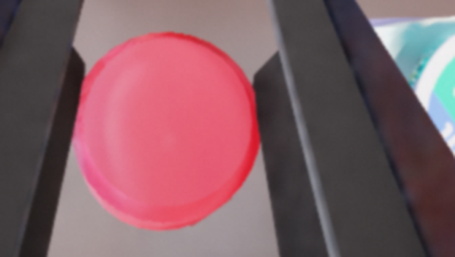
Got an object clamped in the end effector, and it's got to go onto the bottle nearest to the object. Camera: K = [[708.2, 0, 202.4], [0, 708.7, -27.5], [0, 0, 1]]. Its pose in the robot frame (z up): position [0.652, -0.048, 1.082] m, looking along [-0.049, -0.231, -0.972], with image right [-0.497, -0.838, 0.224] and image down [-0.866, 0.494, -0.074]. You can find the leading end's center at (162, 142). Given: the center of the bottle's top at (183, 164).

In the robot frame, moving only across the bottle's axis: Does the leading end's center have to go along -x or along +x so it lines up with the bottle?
-x

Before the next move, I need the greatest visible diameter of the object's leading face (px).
170 px

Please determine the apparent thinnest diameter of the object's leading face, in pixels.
166 px

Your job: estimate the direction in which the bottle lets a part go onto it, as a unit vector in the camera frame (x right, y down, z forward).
[-0.22, 0.07, 0.97]

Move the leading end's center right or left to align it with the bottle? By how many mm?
Right, 6.8 mm

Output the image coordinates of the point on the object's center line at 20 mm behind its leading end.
(168, 117)

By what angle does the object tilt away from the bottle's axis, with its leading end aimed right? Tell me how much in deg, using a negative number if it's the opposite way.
6

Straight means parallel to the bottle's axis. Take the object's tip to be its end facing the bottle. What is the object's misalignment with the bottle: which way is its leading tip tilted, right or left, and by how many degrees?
Right, 6 degrees

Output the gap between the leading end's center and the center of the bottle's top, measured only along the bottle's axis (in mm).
14.5 mm

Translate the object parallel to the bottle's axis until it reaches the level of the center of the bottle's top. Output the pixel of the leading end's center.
(149, 130)

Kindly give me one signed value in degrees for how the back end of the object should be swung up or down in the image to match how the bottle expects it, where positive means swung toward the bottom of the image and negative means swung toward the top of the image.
+19°

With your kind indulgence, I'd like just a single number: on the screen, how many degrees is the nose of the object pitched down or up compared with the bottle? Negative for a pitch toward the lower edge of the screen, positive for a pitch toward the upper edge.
-19°

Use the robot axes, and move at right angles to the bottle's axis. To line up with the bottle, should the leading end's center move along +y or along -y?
-y

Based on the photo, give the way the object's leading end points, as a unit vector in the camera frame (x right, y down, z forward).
[-0.10, 0.40, 0.91]

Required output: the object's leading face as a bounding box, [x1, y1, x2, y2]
[77, 61, 244, 230]

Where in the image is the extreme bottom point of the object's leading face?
(163, 230)

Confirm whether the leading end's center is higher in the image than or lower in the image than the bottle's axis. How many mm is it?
Higher, 6.9 mm

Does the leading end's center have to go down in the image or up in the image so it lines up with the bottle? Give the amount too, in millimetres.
Down, 6.9 mm

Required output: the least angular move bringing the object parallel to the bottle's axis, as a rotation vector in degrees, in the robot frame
[-4, -20, 0]

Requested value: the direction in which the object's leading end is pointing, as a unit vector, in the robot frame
[-0.34, 0.07, -0.94]
